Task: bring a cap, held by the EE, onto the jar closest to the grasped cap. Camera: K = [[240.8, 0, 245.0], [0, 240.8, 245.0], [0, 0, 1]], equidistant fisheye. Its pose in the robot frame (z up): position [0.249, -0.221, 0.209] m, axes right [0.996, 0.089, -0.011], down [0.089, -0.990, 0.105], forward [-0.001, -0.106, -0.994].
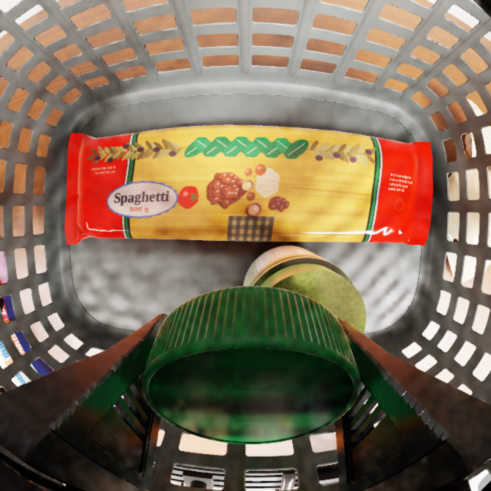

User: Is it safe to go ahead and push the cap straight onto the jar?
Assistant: No. Swing the cap's rear end 6° right and 18° closer to the camera, pivoting on its leading end. Shift the cap 26.7 mm right and 11.3 mm farther from the camera. Then slide it straight on.

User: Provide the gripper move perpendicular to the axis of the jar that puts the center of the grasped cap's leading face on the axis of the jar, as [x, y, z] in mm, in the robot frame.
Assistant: [29.0, -0.4, 0.0]

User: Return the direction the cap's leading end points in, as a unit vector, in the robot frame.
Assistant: [-0.02, 0.32, -0.95]

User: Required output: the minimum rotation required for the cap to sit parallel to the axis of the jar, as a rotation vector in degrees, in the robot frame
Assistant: [-18, -1, 0]

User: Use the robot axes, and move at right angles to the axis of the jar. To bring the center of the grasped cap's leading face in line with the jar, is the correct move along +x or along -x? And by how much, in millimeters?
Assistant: +x, 29.0 mm

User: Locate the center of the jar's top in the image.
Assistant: (310,331)

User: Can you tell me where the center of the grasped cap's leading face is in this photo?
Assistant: (251,363)

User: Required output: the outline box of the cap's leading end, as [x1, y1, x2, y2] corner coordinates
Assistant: [157, 285, 344, 405]

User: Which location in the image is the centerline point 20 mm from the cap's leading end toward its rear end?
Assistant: (250,412)

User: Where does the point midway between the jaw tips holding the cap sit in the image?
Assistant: (252,332)

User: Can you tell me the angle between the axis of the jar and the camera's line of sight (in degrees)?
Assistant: 30°

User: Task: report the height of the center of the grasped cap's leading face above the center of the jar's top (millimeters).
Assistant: 29.9 mm

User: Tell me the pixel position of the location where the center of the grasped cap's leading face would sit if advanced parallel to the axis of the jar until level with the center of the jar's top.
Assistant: (250,327)
